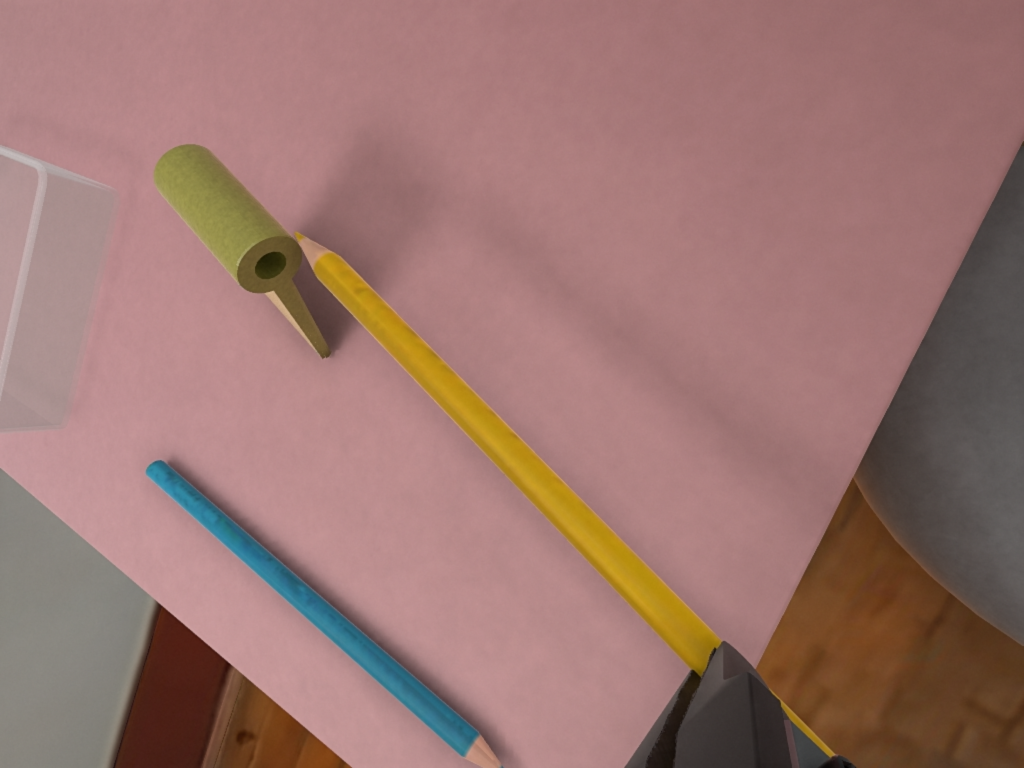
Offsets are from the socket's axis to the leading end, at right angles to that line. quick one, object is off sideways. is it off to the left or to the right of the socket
to the right
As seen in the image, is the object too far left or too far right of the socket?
Too far right
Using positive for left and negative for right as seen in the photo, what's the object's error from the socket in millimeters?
-10 mm
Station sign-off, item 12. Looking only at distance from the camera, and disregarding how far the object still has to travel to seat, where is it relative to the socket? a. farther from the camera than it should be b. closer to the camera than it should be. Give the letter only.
b
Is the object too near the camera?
Yes
